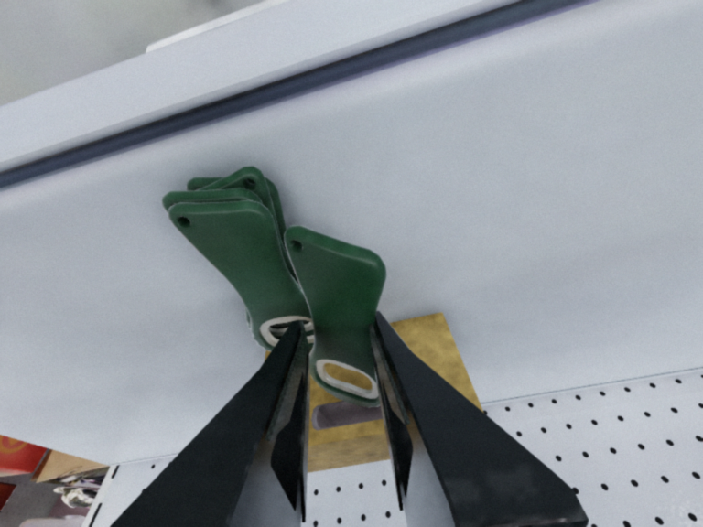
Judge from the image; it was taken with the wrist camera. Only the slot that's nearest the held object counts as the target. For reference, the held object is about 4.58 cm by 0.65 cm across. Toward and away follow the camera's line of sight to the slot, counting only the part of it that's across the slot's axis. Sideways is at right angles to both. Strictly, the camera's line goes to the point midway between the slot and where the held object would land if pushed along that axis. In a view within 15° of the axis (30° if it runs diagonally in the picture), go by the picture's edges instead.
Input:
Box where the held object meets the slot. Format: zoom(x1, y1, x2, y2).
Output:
zoom(170, 180, 480, 490)
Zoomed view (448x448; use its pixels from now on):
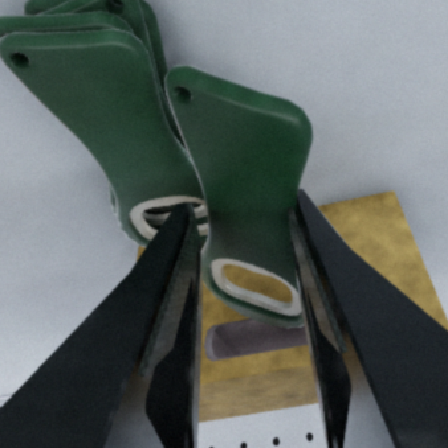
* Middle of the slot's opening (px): (274, 331)
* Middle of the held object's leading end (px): (261, 317)
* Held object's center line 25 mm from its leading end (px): (256, 281)
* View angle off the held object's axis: 27 degrees
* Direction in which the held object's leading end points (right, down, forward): [0.07, 0.79, 0.61]
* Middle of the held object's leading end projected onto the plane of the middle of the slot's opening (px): (265, 325)
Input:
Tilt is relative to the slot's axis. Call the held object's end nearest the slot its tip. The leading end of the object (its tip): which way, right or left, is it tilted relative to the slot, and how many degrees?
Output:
Left, 11°
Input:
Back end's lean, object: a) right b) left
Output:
a
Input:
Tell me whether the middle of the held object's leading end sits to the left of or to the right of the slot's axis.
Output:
Left
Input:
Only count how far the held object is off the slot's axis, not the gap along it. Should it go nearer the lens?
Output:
Yes
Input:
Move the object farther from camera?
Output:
No
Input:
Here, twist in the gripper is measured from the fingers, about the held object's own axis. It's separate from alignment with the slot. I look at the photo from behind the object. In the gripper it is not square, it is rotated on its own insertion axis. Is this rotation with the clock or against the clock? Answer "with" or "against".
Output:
with
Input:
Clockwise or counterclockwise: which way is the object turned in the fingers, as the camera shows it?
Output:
clockwise
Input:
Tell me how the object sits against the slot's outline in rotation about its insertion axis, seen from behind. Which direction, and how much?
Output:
Clockwise, 25 degrees
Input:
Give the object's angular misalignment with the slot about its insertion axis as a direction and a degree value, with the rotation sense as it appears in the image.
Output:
clockwise 25 deg
